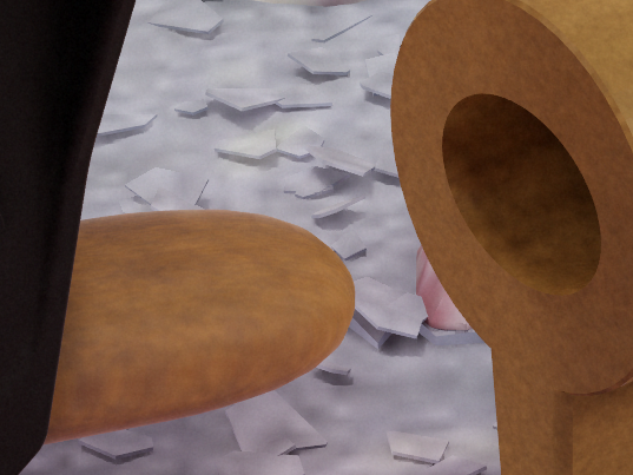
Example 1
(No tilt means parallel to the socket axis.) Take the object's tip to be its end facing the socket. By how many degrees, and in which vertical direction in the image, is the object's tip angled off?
10° down
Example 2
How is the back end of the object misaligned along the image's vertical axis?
Tilted up
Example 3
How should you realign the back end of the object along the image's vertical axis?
Tilt it down
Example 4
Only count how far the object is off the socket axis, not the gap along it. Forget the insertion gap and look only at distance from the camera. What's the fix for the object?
Move it toward the camera.
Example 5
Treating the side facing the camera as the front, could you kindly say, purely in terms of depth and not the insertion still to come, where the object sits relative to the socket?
Behind it
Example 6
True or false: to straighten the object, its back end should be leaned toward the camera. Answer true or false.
false
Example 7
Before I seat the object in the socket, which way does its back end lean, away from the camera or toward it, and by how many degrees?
Toward the camera, by 7 degrees.
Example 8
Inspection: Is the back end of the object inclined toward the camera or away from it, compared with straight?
The back end is inclined 7° toward the camera.
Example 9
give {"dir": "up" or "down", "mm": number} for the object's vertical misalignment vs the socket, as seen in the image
{"dir": "down", "mm": 2}
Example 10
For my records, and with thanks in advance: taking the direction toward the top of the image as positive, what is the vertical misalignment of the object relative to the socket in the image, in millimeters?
-2 mm
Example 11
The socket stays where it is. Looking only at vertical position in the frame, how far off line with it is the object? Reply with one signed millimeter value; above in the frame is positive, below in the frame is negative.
-2 mm
